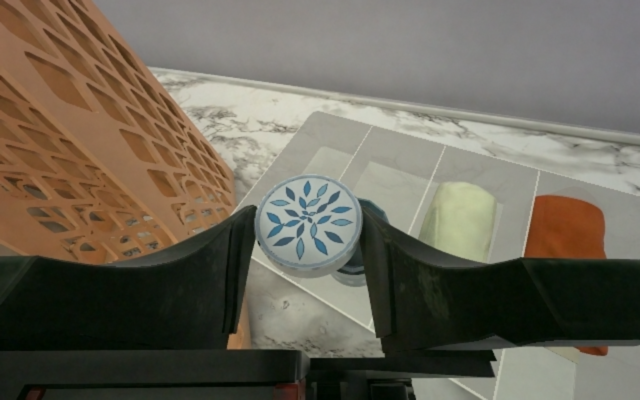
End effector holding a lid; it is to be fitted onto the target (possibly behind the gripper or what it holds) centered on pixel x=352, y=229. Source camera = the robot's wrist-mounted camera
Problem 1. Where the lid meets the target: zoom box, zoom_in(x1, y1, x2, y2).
zoom_in(170, 130, 420, 380)
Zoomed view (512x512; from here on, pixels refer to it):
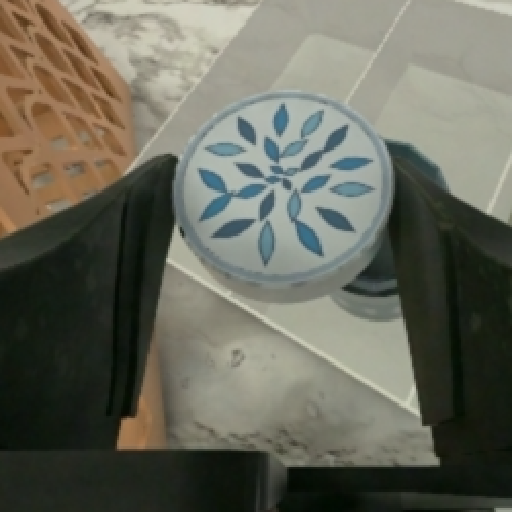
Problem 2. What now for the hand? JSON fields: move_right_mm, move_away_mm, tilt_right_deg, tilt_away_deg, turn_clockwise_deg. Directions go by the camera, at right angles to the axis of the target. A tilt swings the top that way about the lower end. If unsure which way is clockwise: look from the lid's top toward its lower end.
{"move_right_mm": 27.7, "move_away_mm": 2.6, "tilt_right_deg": -6, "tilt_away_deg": -2, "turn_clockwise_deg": 0}
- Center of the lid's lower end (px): (287, 200)
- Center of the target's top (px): (373, 203)
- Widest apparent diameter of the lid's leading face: 205 px
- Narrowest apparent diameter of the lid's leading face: 184 px
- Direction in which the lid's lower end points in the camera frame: [0.05, 0.54, 0.84]
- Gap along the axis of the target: 28 mm
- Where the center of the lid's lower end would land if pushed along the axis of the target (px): (301, 229)
